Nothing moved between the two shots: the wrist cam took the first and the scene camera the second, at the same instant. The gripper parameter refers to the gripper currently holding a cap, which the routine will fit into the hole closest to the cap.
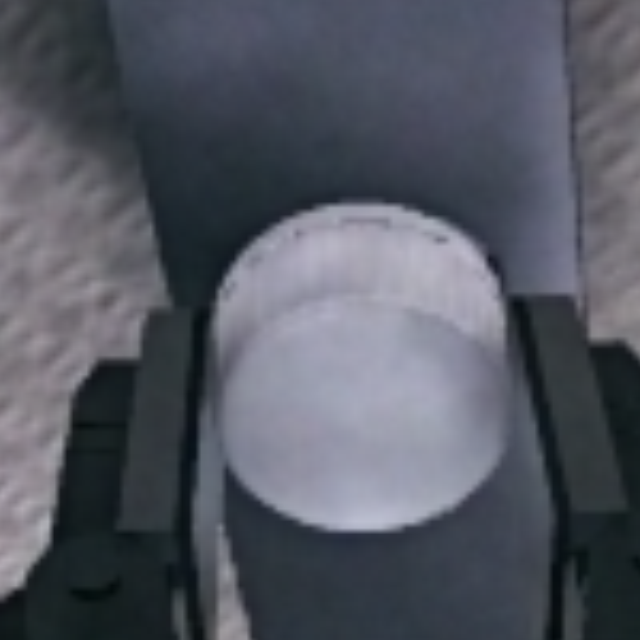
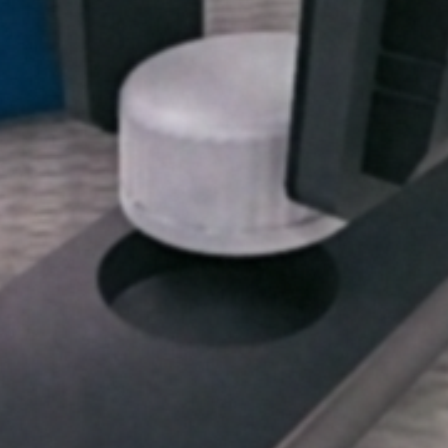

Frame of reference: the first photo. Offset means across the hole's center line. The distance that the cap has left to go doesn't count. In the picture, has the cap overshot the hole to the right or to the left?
It has overshot to the left.
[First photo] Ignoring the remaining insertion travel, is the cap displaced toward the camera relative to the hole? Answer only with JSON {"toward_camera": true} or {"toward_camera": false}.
{"toward_camera": true}
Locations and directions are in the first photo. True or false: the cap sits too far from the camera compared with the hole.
False
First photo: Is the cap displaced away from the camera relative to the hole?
No
